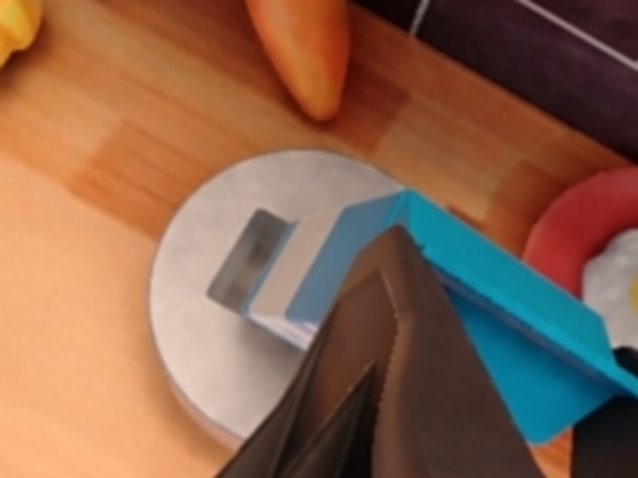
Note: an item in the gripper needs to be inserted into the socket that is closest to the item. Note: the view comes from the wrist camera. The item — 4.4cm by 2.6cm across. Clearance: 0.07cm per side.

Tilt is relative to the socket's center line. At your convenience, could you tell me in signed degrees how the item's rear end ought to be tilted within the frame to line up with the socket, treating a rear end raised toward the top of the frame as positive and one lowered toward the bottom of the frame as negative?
+13°
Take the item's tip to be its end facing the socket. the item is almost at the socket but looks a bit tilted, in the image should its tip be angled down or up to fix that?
its tip should be angled down.
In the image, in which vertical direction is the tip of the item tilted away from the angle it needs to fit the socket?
Up
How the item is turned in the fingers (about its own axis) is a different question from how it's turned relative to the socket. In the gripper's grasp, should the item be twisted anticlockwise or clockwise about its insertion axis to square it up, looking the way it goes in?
Anticlockwise
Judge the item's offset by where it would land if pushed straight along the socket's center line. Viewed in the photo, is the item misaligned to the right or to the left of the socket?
Right
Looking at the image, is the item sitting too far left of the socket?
No
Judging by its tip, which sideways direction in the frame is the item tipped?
Left
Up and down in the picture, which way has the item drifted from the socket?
Down
